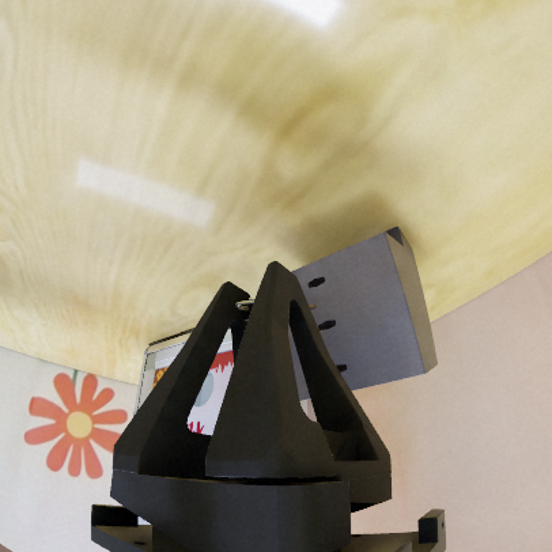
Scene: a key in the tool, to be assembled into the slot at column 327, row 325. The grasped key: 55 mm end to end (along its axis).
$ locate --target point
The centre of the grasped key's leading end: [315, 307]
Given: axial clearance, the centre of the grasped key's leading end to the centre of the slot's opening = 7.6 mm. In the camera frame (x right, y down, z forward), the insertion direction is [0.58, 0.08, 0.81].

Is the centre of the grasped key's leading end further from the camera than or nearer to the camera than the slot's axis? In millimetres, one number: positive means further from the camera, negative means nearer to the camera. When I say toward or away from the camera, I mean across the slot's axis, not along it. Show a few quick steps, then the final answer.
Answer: Leading end at [315, 307], slot at [327, 325]
Gap along the axis ≈ 7.6 mm
Pushed straight in, it lands at [322, 308]
Its miss has a component of 5.3 px further from the camera
Scale that way ≈ 1.79 px/mm
Offset = 5.3 / 1.79 = 3.0 mm
So: 3.0
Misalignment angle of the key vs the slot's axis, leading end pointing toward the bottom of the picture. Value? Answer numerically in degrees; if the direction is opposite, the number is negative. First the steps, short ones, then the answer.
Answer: Leading end at [315, 307]
50 mm back along its center line: [246, 308]
If it were straight, that would be at [246, 300]
The difference has a component of 7.7 px toward the bottom of the picture
At about 2.81 px/mm, that's 7.7 / 2.81 = 2.7 mm
Its tail end leans asin(2.7 / 50) = 3° that way, so its leading end points toward the top of the picture
So: -3
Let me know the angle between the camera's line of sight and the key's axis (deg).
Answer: 29
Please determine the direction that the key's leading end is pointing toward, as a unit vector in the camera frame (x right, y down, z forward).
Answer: [0.57, 0.03, 0.82]
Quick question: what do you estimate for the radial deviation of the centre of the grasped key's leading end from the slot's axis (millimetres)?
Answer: 8.8
